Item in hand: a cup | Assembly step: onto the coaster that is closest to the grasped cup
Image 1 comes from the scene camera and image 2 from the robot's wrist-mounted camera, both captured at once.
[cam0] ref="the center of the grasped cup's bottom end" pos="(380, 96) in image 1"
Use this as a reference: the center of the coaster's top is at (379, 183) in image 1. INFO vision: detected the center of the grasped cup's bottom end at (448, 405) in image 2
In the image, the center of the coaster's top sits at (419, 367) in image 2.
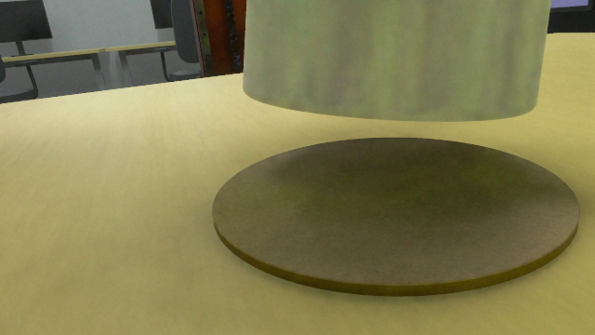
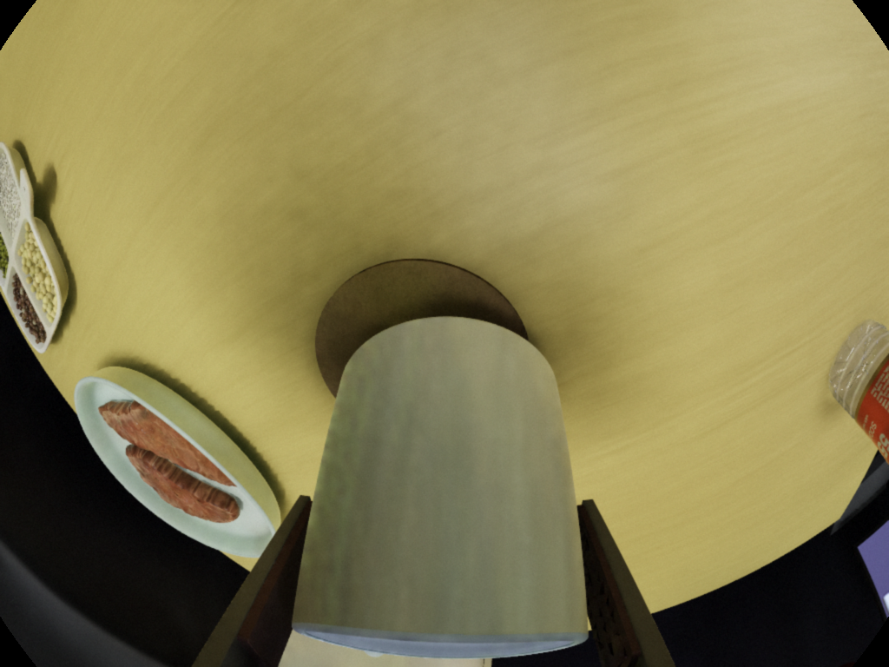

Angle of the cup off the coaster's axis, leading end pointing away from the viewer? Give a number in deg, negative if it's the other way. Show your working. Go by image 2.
If it were straight, the cup would be seen about 41° from end-on
It's seen about 47° from end-on
Its tail end leans 47 - 41 = 6° away from the viewer, so its leading end points toward the viewer
Final answer: -6
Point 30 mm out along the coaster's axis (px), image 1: (377, 82)
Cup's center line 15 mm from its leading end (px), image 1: (384, 47)
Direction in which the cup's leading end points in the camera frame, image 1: [-0.03, 0.95, 0.30]
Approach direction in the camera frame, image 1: [0.09, 0.94, 0.33]
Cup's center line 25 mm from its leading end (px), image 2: (446, 457)
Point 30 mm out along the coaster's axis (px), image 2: (408, 412)
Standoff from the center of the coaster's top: 23.3 mm
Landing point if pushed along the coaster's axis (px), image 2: (452, 370)
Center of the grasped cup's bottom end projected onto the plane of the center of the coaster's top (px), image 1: (381, 166)
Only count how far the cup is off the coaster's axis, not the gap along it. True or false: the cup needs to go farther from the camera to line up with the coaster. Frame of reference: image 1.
False
